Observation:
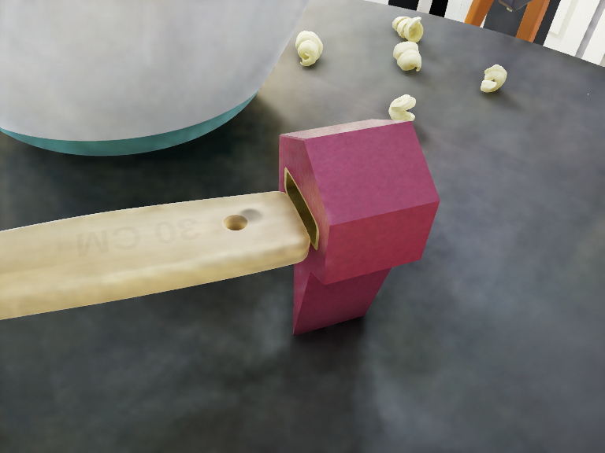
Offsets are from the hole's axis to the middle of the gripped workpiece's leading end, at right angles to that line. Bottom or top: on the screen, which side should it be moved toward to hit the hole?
top

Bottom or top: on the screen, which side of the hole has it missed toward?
bottom

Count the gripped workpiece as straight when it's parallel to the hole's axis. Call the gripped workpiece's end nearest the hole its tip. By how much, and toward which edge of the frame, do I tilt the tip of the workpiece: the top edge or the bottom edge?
3° toward the top edge

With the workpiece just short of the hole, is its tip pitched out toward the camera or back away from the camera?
Back away from the camera

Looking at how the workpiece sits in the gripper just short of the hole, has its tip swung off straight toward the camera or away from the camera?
Its tip has swung 4° away from the camera.

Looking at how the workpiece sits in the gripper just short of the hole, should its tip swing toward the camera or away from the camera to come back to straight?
Its tip should swing 4° toward the camera.
